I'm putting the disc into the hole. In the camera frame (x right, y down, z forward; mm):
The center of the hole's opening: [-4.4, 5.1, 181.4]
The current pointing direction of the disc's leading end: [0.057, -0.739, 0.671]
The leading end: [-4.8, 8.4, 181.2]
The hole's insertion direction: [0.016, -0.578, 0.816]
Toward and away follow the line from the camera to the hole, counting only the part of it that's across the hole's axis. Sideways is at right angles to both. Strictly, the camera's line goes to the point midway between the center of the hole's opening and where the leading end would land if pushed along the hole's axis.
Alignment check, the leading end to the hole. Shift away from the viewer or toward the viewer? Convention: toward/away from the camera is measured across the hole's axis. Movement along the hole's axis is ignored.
toward

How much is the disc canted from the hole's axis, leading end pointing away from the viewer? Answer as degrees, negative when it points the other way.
-13

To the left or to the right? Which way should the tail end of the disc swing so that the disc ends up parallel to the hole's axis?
right
